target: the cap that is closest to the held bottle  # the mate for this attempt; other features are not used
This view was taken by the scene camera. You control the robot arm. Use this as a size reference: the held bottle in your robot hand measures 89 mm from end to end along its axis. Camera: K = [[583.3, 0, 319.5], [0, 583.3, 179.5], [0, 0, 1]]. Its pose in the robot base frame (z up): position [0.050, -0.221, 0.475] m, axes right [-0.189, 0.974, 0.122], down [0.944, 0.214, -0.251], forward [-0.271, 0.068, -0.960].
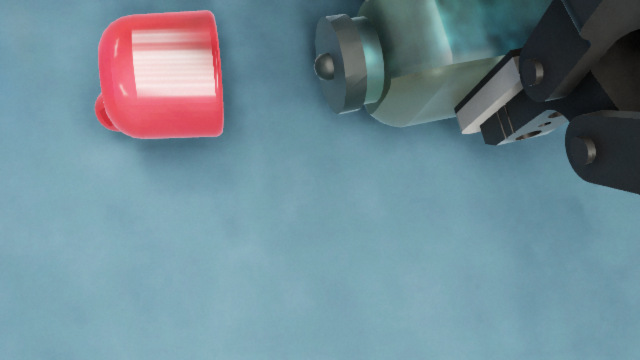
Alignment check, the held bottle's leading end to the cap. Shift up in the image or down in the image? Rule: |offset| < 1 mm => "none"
none
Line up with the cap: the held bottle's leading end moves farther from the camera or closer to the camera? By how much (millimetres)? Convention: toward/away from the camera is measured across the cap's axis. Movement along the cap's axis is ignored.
Hard to tell from this view: probably between 10.0 mm closer and 7.0 mm farther. A closer look or another angle would help.
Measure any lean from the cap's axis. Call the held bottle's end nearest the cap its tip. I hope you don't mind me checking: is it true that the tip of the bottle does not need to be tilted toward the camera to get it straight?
Yes
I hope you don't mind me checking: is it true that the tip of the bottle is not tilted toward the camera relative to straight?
No
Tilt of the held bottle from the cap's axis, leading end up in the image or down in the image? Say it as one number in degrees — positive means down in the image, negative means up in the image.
6
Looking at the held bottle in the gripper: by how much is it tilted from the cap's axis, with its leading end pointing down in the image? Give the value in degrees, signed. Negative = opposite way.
6
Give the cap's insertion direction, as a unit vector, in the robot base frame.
[0.32, -0.94, 0.07]
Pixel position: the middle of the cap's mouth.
(217, 74)
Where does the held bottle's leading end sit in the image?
(314, 68)
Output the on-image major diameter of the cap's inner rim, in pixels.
110 px
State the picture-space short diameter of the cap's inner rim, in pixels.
6 px
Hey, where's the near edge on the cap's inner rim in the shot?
(221, 74)
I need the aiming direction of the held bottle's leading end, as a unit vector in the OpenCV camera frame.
[-0.95, 0.20, -0.23]
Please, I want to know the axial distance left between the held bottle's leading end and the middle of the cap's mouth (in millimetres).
23.1 mm
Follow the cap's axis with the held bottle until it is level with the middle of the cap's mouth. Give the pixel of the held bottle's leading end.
(217, 73)
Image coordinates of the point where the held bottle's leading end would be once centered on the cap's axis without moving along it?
(314, 69)
